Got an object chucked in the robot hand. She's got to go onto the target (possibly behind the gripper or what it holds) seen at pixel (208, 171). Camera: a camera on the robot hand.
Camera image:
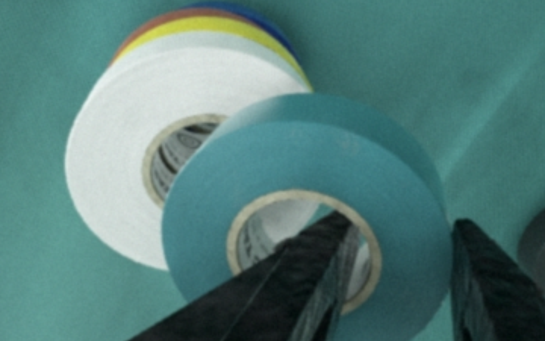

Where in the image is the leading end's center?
[315, 214]

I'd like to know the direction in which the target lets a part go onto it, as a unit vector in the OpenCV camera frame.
[-0.25, -0.39, 0.89]

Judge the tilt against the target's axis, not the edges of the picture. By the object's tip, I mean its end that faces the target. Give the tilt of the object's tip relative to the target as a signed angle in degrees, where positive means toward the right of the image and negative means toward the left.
+20°

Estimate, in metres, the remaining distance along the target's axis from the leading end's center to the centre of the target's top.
0.0239 m

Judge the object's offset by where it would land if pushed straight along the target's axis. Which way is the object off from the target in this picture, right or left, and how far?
Right, 27.5 mm

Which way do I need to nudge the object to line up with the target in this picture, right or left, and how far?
Left, 27.5 mm

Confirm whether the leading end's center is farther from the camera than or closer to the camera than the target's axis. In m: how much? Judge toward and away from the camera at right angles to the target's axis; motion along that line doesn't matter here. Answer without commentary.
Farther, 0.0061 m

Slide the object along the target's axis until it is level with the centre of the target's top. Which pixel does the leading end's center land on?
[300, 170]

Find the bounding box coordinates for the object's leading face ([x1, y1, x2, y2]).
[190, 91, 447, 315]

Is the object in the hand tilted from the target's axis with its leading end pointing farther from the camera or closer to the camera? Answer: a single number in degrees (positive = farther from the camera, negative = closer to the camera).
4
